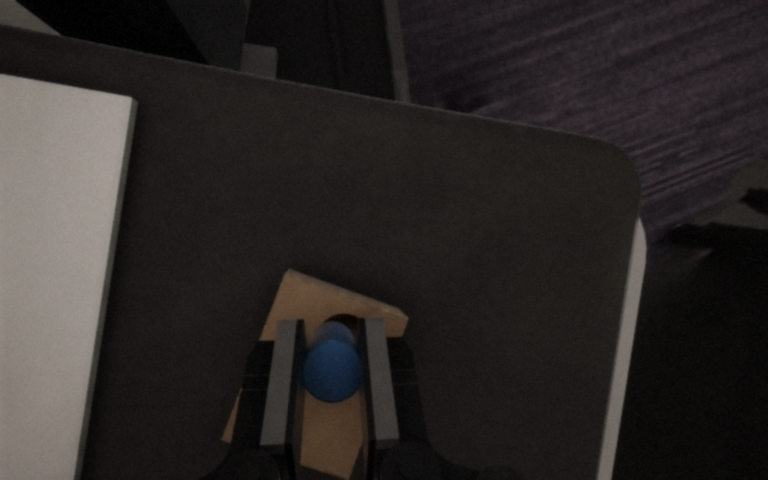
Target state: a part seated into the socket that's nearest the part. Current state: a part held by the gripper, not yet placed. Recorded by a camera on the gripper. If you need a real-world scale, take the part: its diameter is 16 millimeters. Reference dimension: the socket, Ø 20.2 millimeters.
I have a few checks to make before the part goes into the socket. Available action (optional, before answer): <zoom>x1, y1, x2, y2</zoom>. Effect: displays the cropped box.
<zoom>250, 280, 390, 420</zoom>
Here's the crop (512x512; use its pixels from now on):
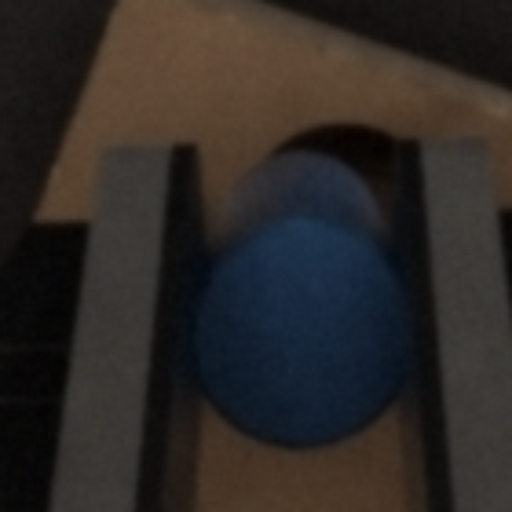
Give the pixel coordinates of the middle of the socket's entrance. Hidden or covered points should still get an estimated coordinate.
(341, 223)
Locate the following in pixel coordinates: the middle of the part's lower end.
(298, 232)
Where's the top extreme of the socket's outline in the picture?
(341, 122)
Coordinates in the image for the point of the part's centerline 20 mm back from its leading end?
(300, 265)
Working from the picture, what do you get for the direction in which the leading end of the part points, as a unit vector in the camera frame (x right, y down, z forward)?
[-0.12, 0.07, 0.99]
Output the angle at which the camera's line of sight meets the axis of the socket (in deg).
13
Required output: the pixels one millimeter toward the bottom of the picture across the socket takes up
9.9
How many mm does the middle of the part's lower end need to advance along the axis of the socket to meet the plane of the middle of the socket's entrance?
Can't tell exactly when looking along the axis: probably 0 to 12 mm. A side view would settle it.
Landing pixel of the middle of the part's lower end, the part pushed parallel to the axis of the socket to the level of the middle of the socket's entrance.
(298, 225)
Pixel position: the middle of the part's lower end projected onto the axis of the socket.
(342, 229)
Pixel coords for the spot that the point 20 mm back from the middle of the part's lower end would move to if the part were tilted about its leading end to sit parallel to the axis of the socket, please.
(302, 285)
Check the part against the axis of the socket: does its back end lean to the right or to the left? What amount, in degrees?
0 degrees
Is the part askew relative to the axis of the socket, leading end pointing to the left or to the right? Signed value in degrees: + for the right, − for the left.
0
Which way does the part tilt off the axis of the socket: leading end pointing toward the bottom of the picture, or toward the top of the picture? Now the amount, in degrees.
5 degrees down
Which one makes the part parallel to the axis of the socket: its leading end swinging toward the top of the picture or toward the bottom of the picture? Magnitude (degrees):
5 degrees up
